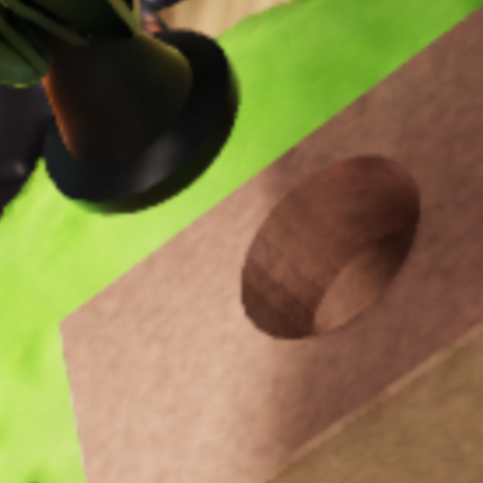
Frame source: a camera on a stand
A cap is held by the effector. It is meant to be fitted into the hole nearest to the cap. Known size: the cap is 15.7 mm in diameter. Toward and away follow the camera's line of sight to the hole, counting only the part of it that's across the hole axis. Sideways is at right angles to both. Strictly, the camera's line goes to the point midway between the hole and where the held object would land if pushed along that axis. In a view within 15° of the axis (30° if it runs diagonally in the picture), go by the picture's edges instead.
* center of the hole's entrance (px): (327, 245)
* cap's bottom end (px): (153, 135)
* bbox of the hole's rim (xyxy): [240, 155, 420, 340]
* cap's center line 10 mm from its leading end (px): (80, 49)
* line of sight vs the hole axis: 51°
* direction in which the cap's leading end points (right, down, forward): [0.47, 0.55, 0.69]
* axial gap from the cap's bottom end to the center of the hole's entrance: 21 mm
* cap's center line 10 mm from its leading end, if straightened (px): (63, 53)
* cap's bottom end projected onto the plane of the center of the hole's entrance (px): (314, 282)
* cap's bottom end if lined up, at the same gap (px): (170, 96)
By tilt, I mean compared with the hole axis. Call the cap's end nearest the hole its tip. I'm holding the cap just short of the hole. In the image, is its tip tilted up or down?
Down
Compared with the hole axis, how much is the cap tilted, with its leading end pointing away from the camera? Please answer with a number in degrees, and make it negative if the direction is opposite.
7
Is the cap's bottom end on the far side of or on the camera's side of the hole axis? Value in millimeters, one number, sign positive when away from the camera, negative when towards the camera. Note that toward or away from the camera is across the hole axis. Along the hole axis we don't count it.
-2
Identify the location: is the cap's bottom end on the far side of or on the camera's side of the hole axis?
camera's side
